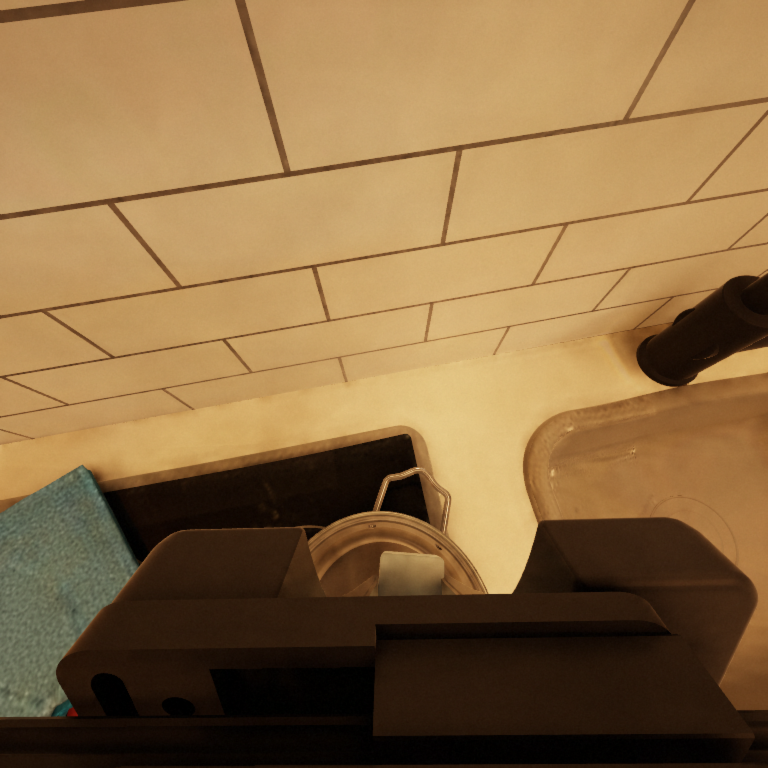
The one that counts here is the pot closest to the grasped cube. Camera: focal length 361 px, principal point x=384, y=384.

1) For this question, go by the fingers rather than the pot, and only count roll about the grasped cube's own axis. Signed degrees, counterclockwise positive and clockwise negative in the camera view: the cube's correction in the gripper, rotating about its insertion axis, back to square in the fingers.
5°

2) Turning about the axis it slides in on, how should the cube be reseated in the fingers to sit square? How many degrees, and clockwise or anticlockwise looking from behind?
5 degrees anticlockwise

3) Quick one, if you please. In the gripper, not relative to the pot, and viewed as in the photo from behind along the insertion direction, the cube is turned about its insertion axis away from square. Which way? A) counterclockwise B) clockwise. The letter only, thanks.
B

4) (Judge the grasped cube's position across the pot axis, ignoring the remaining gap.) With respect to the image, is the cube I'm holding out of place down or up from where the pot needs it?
up

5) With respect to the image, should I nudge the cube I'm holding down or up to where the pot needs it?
down

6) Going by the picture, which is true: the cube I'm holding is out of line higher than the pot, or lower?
higher

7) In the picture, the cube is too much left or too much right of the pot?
Too much right

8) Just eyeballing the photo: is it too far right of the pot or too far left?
It's too far right.

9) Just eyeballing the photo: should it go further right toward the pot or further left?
It should go further left.
